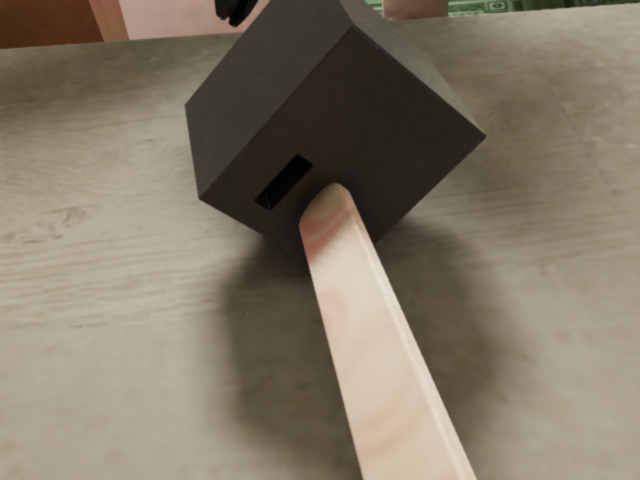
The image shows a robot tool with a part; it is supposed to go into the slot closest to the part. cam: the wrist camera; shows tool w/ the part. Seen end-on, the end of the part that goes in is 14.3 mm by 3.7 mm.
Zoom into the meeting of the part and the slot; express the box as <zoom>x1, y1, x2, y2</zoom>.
<zoom>150, 120, 440, 410</zoom>
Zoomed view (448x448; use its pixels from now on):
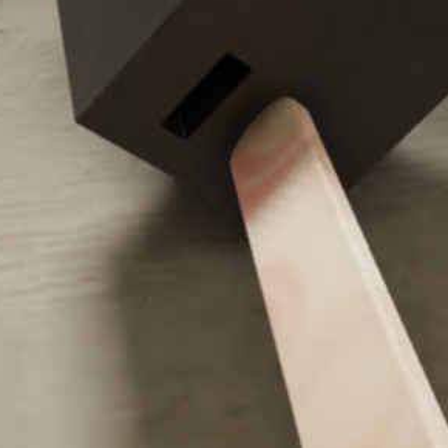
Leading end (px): (263, 124)
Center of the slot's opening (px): (206, 97)
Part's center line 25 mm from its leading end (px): (288, 197)
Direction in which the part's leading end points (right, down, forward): [-0.13, -0.44, 0.89]
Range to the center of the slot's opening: 17.2 cm
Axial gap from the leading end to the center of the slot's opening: 2 mm
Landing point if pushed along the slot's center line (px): (261, 117)
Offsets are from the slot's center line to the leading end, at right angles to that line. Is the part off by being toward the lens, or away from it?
Away from the lens, 7 mm.
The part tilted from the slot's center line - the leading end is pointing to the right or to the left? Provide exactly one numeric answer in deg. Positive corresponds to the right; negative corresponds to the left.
1.1
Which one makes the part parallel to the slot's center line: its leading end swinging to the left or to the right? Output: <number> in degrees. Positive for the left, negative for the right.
1.1
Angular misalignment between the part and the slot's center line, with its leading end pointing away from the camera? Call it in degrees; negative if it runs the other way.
13.6
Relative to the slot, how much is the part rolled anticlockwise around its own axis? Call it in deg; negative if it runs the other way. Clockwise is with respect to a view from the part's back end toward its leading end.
-1.9
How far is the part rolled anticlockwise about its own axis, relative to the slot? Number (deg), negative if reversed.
-1.9
